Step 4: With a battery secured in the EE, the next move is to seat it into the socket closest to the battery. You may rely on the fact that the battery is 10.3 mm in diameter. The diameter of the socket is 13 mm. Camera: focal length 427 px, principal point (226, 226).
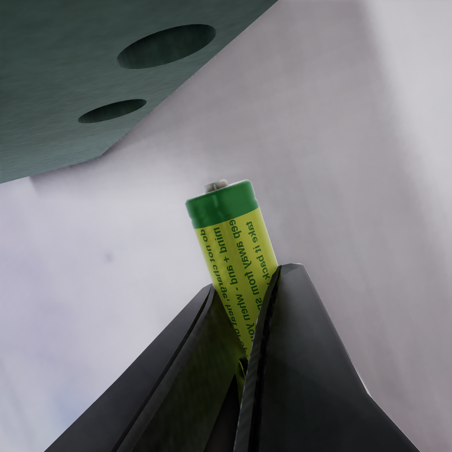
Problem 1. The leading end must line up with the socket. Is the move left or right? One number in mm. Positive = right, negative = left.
-0.6
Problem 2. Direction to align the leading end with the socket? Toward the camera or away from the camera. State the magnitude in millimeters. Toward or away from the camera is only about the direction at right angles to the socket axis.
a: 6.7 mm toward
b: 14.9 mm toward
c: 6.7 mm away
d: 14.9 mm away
a
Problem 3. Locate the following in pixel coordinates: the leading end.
(214, 182)
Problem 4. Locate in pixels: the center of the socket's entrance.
(166, 48)
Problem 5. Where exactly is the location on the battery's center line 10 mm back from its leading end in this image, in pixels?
(235, 246)
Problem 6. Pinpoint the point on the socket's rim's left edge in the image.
(117, 64)
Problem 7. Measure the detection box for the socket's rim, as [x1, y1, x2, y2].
[116, 24, 215, 69]
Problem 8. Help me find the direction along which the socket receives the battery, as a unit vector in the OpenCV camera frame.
[-0.31, -0.94, -0.12]
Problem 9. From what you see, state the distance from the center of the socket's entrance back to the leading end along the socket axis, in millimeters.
17.8
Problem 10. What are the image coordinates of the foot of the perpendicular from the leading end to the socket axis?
(210, 184)
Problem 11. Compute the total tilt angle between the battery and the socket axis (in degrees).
0.7
